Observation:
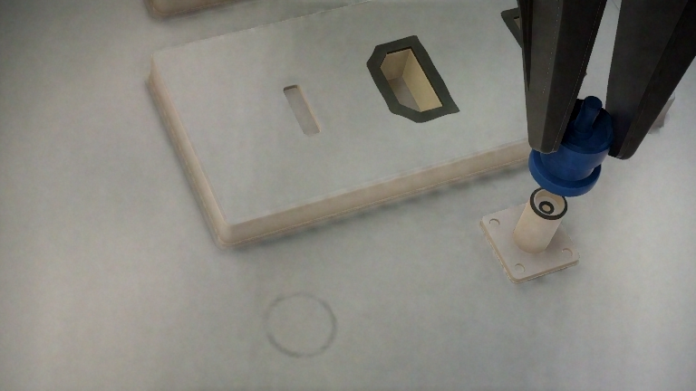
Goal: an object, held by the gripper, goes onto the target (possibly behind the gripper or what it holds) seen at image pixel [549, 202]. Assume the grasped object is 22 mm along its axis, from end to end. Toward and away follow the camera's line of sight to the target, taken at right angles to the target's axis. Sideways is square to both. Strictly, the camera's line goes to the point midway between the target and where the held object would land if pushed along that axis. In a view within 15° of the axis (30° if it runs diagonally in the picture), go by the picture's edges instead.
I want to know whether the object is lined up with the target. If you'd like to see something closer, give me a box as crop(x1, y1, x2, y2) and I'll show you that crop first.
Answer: crop(420, 70, 650, 300)
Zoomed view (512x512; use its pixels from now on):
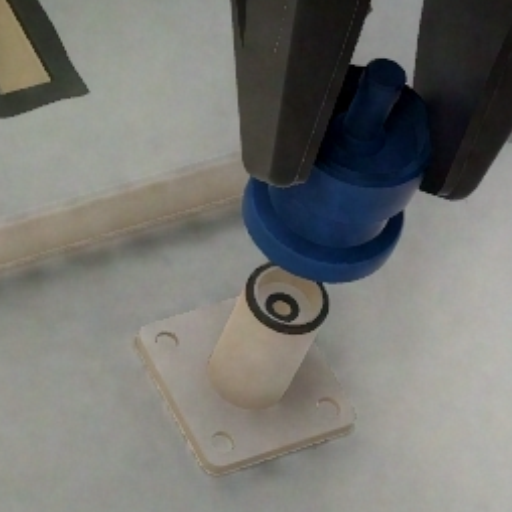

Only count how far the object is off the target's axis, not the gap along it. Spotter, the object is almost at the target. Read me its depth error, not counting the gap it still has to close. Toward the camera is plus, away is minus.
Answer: +2.9 mm

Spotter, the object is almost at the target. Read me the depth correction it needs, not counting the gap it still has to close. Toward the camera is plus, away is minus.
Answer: -2.9 mm

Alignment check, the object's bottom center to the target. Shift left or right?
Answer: right

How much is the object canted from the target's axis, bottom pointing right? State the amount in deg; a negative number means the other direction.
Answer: 1

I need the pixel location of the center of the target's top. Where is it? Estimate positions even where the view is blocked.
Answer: (288, 295)

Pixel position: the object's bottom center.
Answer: (318, 219)

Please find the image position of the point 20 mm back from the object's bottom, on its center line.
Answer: (379, 89)

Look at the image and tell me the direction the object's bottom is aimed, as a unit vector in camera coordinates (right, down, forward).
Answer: [-0.12, 0.55, 0.83]

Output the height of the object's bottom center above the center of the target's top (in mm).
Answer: 16.2 mm

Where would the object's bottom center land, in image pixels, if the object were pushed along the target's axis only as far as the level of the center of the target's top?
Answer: (270, 313)

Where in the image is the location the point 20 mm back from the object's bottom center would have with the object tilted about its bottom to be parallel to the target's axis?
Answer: (384, 90)
